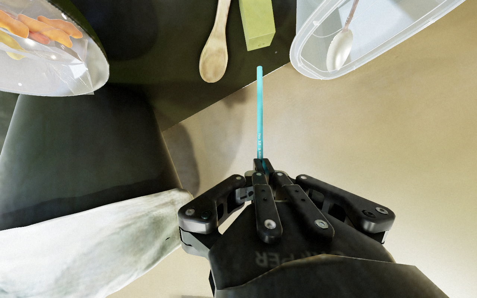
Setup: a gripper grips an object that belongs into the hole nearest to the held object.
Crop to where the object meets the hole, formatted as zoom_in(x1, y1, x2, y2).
zoom_in(200, 10, 300, 110)
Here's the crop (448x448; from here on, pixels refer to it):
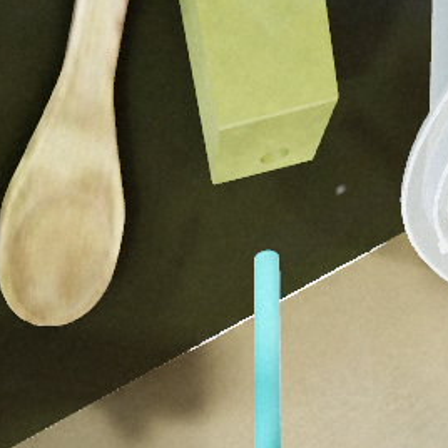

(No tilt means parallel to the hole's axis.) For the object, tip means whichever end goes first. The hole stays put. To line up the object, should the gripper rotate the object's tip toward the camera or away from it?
Rotate the tip 22° toward the camera.

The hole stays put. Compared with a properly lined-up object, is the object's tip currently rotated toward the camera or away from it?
The tip is rotated 22° away from the camera.

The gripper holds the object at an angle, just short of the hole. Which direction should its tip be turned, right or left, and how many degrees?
Left, 8 degrees

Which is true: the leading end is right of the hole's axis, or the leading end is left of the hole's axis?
left

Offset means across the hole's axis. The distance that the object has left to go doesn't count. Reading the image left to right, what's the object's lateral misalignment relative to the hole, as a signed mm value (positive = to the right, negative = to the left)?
-7 mm
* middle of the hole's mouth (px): x=274, y=156
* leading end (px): x=266, y=256
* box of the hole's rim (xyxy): [260, 148, 288, 163]
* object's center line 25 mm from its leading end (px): x=267, y=338
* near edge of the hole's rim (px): x=274, y=150
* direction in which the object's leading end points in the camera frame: [0.01, -0.99, 0.11]
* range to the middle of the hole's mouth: 22.1 cm
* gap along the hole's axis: 24 mm
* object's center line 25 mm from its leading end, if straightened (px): x=281, y=347
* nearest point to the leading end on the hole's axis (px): x=289, y=250
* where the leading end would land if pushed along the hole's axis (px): x=250, y=163
